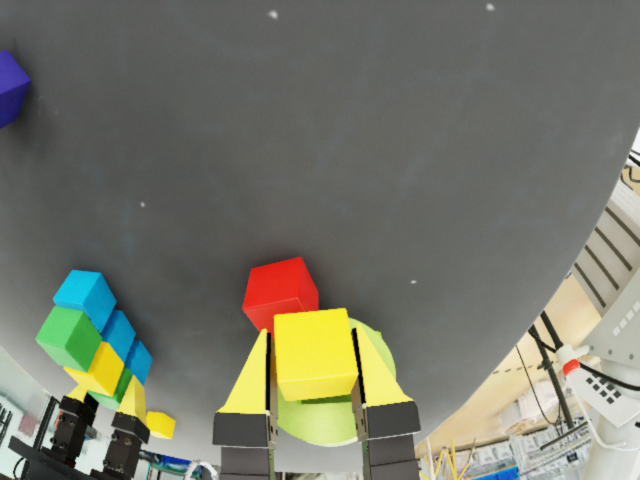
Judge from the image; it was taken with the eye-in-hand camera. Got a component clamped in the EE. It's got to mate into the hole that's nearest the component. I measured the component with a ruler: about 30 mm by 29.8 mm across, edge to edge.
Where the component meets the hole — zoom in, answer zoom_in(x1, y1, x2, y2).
zoom_in(240, 300, 380, 440)
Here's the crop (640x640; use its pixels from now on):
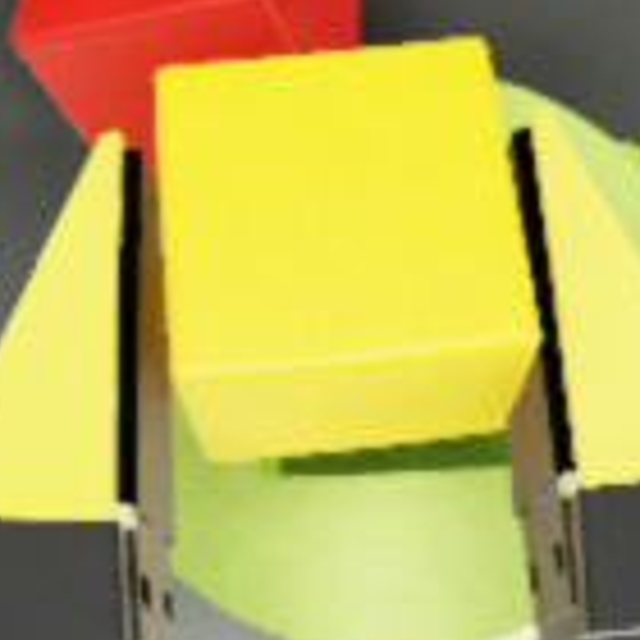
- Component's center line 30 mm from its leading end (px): [338, 199]
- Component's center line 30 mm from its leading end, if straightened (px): [298, 210]
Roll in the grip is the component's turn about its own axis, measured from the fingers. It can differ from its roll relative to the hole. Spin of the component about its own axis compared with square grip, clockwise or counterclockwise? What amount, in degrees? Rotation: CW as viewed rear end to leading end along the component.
Counterclockwise, 5.6 degrees
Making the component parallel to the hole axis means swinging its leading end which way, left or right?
Right
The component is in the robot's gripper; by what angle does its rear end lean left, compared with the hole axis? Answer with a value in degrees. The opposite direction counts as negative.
-6.6
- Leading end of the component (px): [340, 313]
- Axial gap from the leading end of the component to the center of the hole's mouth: 17.2 mm
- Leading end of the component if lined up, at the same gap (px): [379, 300]
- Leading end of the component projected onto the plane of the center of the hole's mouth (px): [357, 356]
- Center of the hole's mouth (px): [393, 344]
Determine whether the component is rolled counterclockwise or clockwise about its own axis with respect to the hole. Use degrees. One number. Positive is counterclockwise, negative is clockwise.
5.6
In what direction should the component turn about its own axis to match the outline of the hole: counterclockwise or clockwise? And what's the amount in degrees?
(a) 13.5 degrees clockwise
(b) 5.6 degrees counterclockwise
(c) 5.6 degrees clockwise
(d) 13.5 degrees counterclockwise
c
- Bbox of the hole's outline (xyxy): [257, 211, 538, 477]
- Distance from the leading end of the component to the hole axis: 4.2 mm
